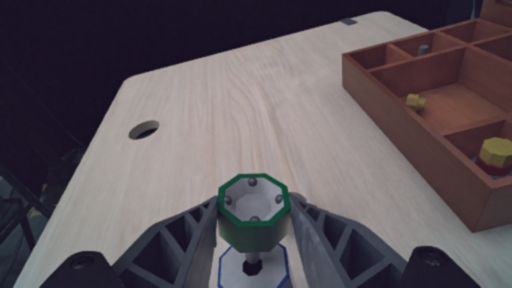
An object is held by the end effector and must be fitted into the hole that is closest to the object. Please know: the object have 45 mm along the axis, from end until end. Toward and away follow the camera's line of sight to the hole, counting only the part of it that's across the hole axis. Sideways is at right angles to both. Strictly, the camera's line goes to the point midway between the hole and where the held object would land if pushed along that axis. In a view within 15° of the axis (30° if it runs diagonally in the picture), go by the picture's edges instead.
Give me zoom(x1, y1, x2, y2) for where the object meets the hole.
zoom(180, 188, 280, 288)
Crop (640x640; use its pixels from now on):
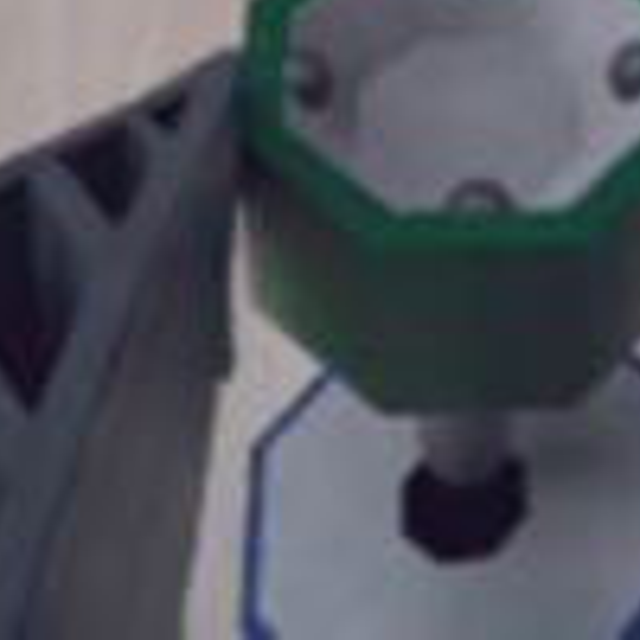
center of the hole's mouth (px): (464, 498)
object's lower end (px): (463, 455)
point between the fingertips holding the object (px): (470, 152)
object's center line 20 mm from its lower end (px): (466, 297)
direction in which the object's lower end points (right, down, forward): [-0.02, 0.81, 0.58]
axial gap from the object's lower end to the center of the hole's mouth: 1.3 mm
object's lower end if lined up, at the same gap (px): (461, 490)
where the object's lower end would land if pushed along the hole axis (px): (466, 463)
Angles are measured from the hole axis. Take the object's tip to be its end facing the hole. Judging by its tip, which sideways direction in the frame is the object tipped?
Left
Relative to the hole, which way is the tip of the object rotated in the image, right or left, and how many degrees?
Left, 13 degrees
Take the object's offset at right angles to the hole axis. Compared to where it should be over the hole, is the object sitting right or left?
right
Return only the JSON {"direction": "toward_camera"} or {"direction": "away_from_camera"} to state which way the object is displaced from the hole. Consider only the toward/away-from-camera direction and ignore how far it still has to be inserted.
{"direction": "away_from_camera"}
